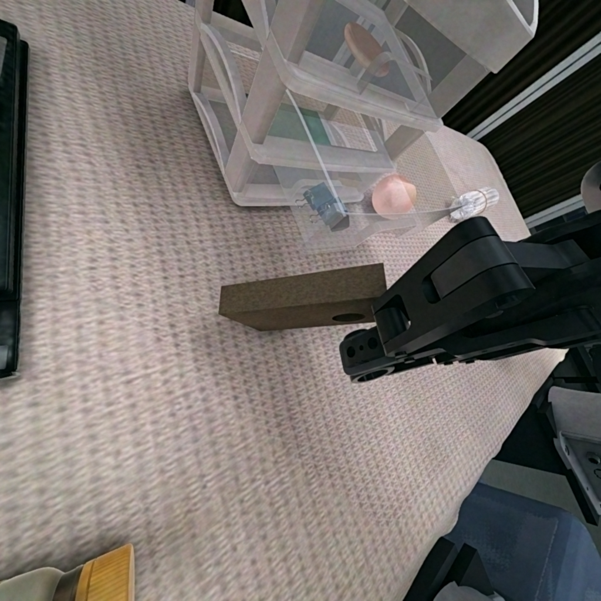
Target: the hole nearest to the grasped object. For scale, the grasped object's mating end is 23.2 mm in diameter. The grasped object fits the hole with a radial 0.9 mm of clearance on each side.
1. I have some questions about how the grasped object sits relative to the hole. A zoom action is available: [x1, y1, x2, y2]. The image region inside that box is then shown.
[310, 290, 410, 390]
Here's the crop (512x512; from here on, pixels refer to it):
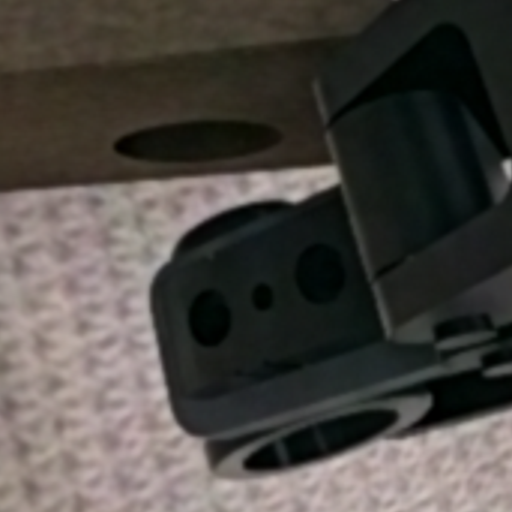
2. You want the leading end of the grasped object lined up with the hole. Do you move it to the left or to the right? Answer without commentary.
Left
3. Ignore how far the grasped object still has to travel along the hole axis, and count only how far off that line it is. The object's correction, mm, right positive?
-4.4 mm
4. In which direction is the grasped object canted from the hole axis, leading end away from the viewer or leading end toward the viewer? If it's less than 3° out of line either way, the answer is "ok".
Away
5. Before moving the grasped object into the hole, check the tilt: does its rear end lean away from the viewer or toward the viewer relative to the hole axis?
Toward
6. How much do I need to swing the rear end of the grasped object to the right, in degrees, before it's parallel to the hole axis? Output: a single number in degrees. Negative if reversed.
-16
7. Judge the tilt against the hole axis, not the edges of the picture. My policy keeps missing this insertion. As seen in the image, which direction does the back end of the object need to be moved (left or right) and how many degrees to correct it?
Left, 16 degrees
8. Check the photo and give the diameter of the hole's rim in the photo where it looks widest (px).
170 px
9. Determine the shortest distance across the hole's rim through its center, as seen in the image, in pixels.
41 px
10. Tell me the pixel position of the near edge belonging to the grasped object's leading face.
[229, 204]
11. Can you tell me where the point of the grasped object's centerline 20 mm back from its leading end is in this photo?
[289, 364]
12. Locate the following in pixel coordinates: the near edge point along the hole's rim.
[194, 121]
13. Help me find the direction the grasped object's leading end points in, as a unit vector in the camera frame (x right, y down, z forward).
[-0.24, -0.81, 0.54]
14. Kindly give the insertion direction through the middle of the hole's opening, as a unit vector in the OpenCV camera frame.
[-0.01, -0.95, 0.32]
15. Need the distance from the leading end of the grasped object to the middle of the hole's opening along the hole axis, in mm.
14.2 mm
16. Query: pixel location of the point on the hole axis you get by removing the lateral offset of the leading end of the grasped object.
[204, 237]
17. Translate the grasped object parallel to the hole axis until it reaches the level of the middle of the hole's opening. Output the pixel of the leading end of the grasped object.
[226, 134]
